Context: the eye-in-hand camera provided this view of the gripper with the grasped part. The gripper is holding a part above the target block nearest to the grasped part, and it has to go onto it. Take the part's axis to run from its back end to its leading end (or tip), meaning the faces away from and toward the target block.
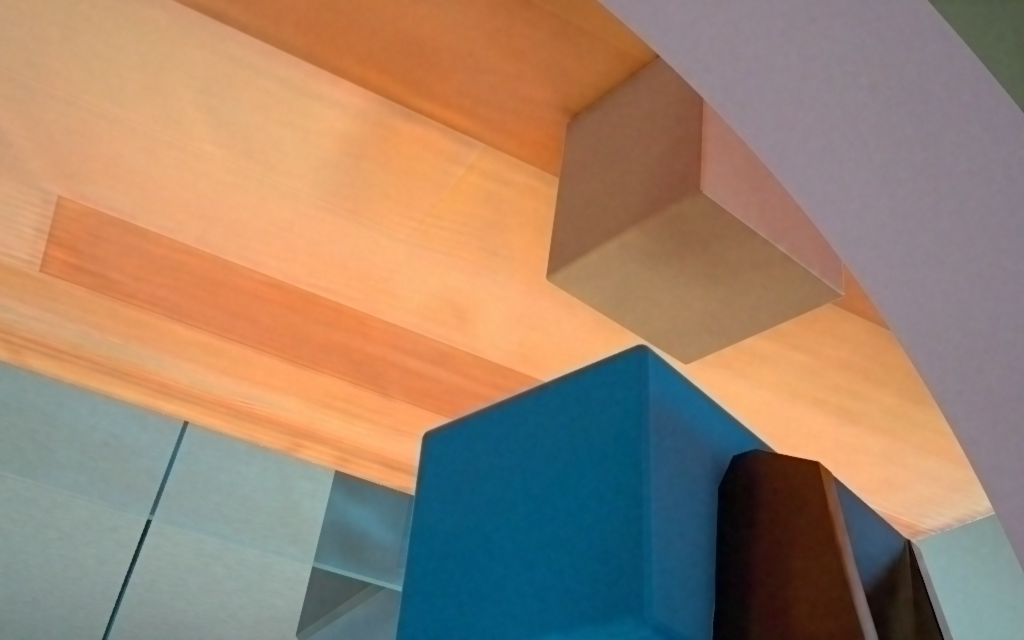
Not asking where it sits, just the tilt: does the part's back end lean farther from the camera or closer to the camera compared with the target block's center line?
closer

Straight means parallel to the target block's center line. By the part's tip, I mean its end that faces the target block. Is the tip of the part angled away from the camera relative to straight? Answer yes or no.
yes

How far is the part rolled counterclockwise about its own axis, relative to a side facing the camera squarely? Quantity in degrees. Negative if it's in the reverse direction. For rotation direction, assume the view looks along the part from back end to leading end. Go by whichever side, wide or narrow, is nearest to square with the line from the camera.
+32

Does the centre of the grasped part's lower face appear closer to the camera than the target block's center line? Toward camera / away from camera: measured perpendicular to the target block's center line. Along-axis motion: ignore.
yes

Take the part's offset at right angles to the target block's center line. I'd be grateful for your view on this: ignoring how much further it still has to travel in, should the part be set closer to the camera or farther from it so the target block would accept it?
farther

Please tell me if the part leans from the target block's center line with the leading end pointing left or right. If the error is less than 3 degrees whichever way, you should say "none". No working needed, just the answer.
left

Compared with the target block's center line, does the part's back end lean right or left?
right

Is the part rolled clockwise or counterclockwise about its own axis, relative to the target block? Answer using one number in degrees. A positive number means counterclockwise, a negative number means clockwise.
-9

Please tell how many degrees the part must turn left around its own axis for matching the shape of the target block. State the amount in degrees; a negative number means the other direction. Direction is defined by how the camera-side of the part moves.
+9
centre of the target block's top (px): (692, 288)
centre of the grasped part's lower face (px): (684, 499)
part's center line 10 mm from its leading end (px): (687, 578)
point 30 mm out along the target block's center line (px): (684, 489)
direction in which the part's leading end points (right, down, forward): [0.06, -0.80, 0.60]
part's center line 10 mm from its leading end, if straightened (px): (681, 579)
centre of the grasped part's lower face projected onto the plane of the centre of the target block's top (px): (692, 283)
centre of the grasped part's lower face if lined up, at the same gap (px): (684, 503)
